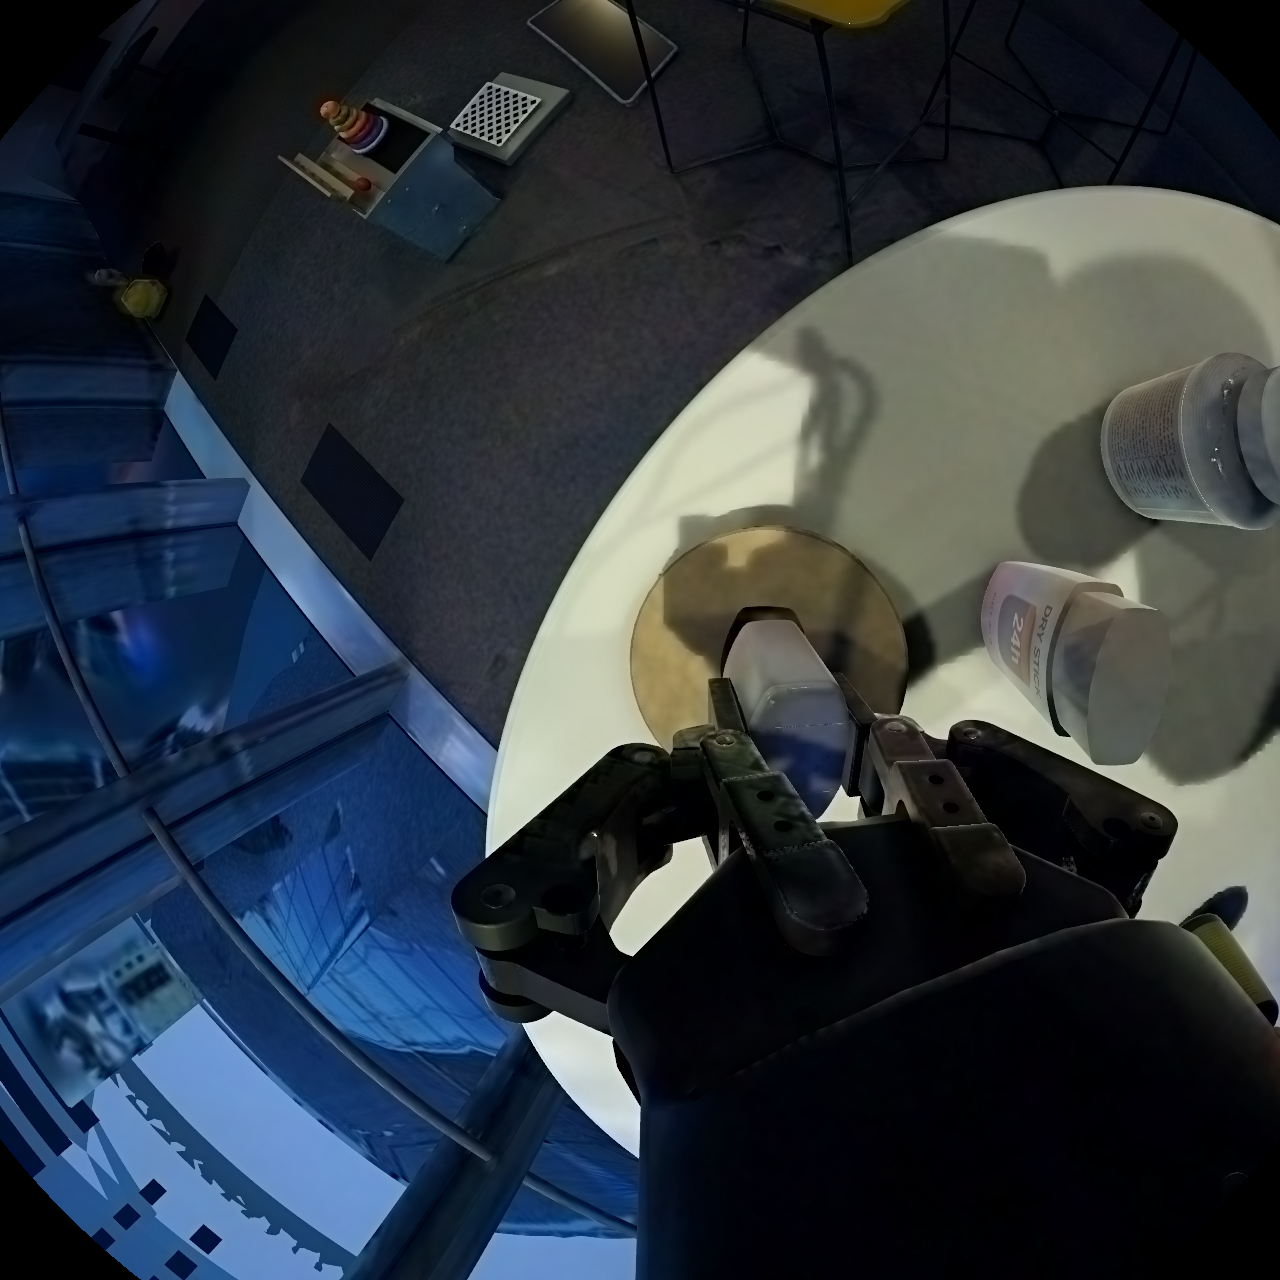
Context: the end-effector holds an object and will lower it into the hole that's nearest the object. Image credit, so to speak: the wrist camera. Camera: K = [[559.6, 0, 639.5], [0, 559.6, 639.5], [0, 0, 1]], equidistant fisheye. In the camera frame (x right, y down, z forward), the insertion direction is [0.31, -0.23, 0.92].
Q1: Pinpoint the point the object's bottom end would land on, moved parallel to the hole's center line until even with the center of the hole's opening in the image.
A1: (772, 665)
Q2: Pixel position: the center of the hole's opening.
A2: (765, 672)
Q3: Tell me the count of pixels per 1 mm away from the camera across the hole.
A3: 2.6
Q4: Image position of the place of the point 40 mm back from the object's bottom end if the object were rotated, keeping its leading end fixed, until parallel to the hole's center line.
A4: (751, 732)
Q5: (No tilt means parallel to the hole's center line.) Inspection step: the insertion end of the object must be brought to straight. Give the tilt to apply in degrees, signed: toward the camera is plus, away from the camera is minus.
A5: -6.7°
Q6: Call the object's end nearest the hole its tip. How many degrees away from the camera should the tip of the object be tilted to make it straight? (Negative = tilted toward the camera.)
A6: 6.7°
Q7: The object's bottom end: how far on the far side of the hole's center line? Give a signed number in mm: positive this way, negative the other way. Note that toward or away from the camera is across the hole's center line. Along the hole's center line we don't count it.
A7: -3.3
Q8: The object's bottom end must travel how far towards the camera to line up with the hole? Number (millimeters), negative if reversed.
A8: -3.3
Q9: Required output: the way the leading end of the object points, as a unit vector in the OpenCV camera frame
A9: [0.01, -0.41, 0.91]
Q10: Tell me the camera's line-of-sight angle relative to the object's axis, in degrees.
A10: 31.4°
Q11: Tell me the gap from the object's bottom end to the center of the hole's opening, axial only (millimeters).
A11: 22.8 mm
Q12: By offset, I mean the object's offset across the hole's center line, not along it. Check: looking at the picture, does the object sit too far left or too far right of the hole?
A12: Too far right
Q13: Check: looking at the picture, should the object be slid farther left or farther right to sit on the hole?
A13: Farther left
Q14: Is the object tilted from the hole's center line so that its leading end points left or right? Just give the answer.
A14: left
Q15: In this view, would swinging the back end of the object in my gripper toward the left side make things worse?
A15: No
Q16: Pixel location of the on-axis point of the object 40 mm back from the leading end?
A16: (795, 759)
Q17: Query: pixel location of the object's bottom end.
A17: (766, 685)
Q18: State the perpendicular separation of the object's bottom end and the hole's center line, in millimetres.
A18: 3.6 mm
